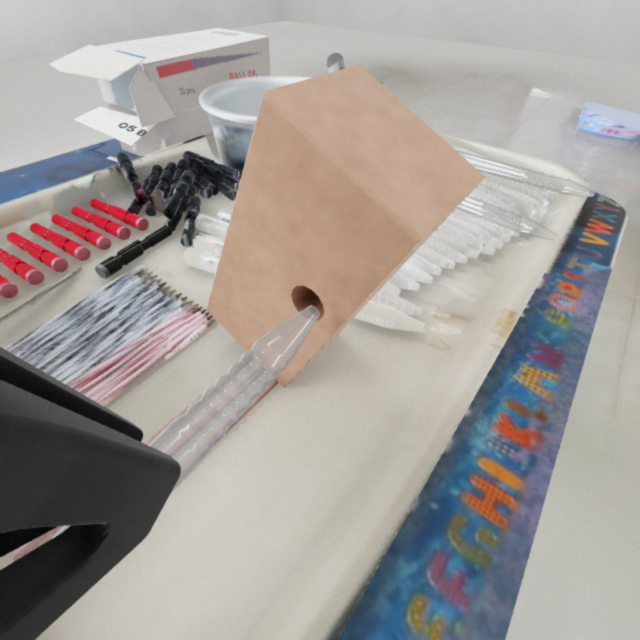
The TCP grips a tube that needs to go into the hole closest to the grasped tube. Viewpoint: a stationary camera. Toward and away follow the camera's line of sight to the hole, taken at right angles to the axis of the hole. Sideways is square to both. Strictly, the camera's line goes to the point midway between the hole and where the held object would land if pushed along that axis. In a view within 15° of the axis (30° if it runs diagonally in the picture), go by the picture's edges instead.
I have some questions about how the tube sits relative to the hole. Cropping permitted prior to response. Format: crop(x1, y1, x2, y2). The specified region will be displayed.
crop(230, 260, 380, 410)
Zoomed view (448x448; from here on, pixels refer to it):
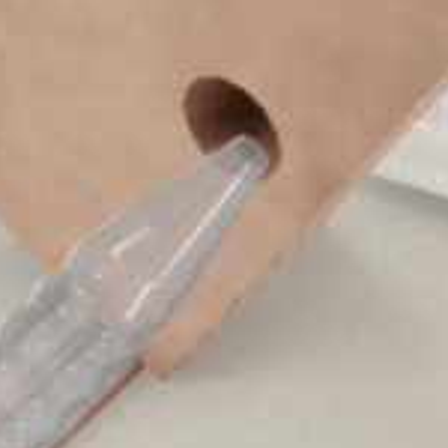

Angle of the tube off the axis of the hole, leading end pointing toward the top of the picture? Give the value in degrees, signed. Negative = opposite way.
4

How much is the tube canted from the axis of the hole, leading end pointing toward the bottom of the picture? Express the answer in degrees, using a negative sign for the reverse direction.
-4

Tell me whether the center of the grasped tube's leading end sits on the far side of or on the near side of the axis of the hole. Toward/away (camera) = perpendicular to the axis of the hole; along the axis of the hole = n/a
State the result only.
Near side

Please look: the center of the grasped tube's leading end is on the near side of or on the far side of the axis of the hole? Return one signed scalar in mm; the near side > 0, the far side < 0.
6.8

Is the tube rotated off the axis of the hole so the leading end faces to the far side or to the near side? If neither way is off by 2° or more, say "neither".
Near side
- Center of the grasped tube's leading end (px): [251, 151]
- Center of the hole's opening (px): [231, 130]
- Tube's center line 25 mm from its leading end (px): [58, 349]
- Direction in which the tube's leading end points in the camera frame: [0.58, -0.62, 0.53]
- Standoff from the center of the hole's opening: 4.8 mm
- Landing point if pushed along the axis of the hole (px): [284, 123]
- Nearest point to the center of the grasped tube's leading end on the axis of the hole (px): [199, 157]
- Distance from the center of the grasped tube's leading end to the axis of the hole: 7.3 mm
